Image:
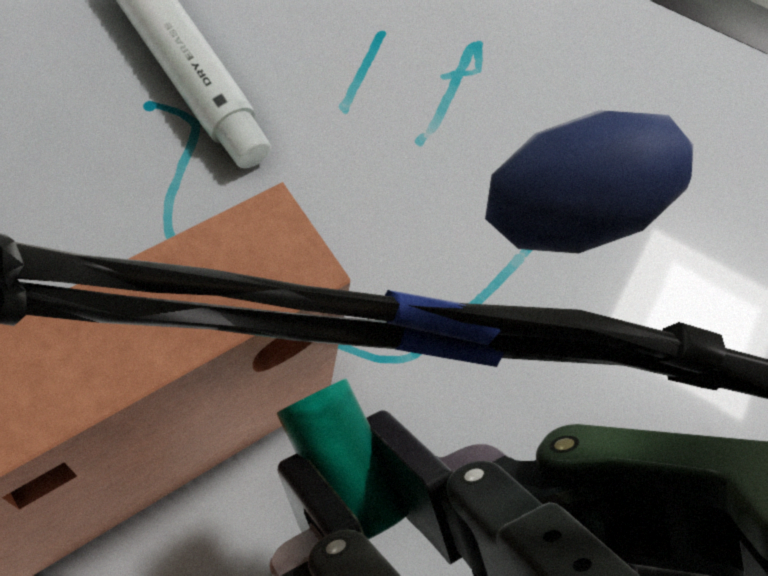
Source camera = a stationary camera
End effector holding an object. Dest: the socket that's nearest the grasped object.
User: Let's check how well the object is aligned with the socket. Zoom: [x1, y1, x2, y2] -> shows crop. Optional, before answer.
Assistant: [180, 240, 500, 560]
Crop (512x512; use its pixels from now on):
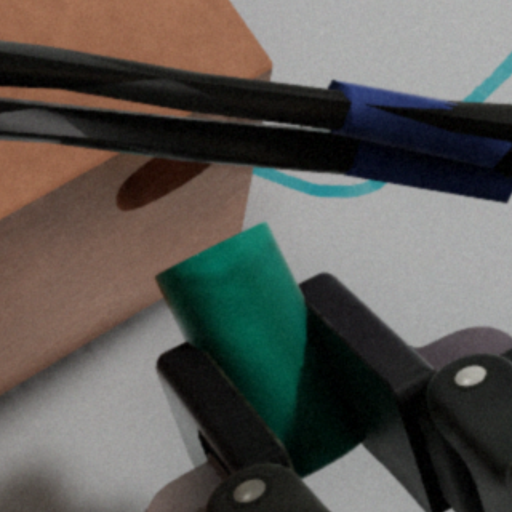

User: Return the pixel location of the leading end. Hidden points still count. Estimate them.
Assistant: [209, 248]

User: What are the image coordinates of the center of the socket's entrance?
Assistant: [173, 169]

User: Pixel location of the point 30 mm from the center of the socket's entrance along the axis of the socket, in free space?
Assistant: [284, 341]

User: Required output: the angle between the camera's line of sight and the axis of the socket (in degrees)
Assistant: 73°

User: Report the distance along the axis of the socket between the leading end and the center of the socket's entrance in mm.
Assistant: 11.2 mm

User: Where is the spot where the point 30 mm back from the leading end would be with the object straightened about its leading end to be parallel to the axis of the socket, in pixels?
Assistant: [321, 420]

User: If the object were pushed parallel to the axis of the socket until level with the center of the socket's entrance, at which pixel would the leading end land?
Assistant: [170, 187]

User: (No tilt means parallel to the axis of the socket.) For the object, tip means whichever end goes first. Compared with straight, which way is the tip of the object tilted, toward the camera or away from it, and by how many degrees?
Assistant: Toward the camera, 13°

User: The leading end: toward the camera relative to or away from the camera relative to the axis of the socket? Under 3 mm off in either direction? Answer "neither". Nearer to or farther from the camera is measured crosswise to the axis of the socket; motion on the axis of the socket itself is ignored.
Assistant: away

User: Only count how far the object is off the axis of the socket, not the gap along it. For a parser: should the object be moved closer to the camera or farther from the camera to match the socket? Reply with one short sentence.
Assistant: It should be moved closer to the camera.

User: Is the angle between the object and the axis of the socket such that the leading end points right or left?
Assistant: right

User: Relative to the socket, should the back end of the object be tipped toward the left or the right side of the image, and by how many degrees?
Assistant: Toward the right side, 7 degrees
